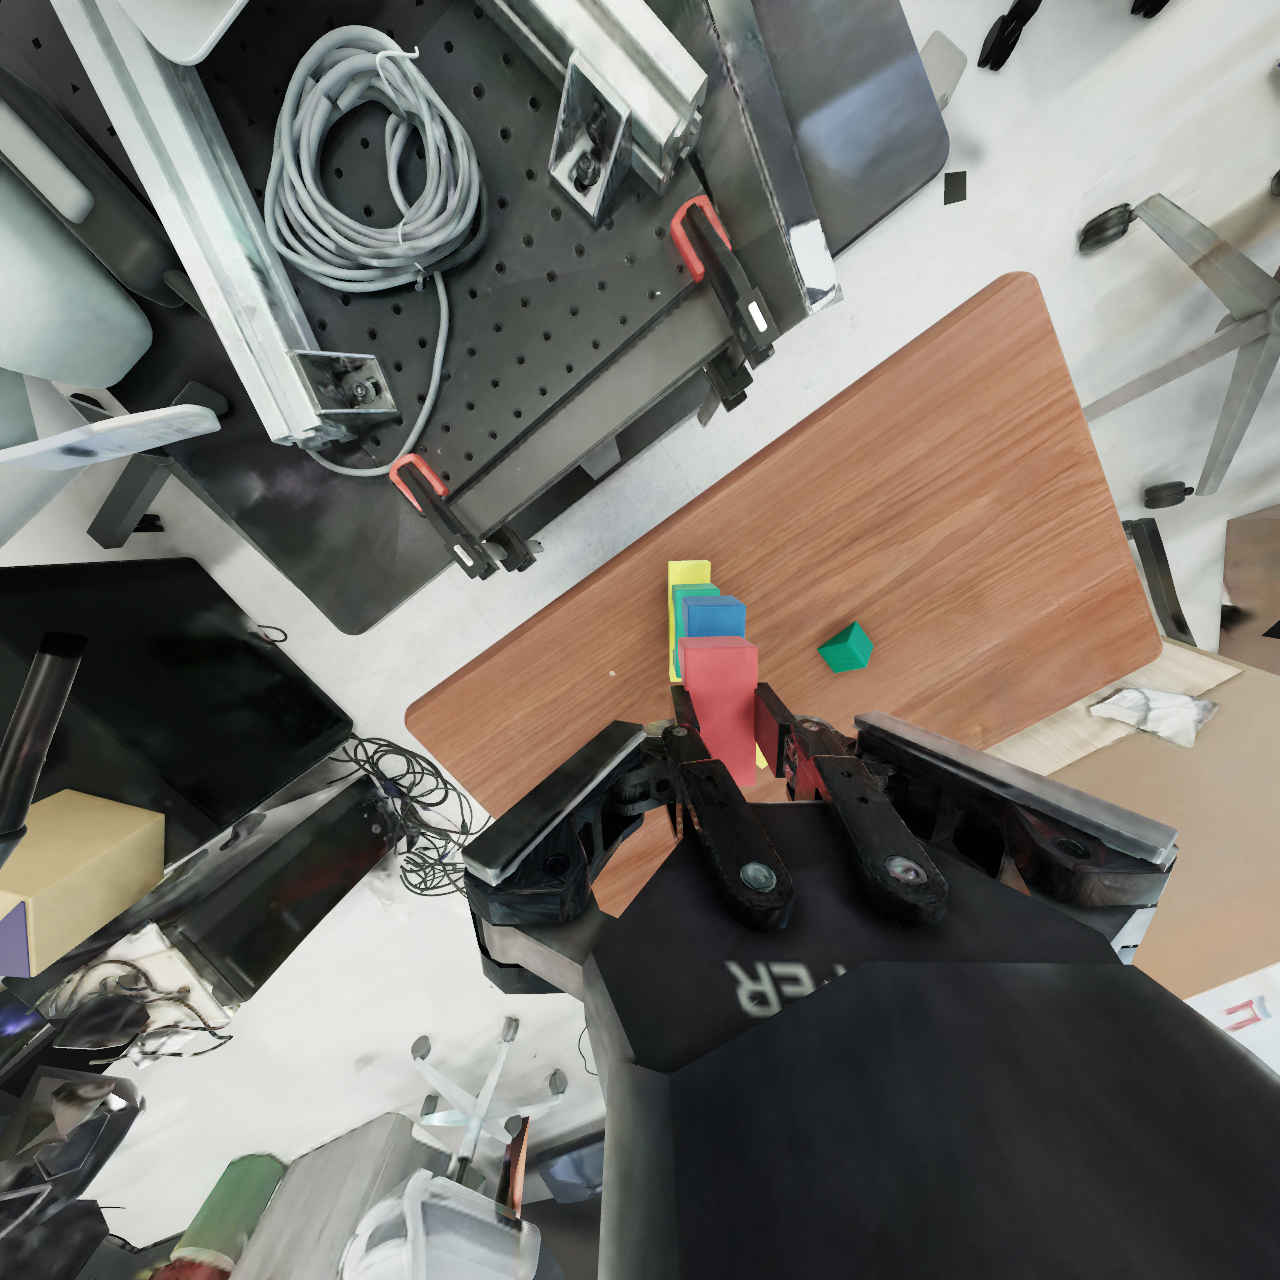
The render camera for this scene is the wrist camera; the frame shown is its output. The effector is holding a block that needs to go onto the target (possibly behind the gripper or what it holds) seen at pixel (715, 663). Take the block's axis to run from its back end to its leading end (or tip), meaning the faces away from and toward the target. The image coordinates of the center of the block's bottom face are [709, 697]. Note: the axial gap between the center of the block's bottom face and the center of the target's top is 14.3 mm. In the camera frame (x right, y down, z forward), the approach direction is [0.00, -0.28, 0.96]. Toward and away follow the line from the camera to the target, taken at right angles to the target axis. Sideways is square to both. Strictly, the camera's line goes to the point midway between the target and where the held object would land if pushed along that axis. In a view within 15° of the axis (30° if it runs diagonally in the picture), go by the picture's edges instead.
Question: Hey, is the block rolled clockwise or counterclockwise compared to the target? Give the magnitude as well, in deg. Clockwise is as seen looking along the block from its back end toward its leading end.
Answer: 0°
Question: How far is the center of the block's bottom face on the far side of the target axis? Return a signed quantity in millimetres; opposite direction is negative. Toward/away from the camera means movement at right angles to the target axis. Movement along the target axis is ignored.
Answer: 8.6
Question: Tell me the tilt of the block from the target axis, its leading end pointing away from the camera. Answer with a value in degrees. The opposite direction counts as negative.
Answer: 6
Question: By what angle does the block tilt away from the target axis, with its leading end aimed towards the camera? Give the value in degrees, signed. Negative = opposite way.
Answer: -6
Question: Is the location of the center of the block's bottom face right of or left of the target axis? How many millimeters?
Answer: left, 10.2 mm
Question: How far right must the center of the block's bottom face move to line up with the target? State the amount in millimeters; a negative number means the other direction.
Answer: 10.2
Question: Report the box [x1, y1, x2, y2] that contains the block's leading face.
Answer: [677, 635, 740, 756]
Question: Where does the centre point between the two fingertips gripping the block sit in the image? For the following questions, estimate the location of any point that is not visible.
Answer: [716, 704]
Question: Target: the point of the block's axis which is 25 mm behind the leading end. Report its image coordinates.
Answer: [719, 716]
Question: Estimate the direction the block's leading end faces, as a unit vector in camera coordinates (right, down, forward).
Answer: [0.01, -0.16, 0.99]
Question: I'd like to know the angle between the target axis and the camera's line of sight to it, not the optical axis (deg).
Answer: 22°
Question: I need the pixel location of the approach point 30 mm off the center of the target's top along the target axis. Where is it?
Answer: [728, 687]
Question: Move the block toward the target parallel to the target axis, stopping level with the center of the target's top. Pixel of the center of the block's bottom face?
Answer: [704, 686]
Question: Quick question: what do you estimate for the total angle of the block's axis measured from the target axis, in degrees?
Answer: 7°
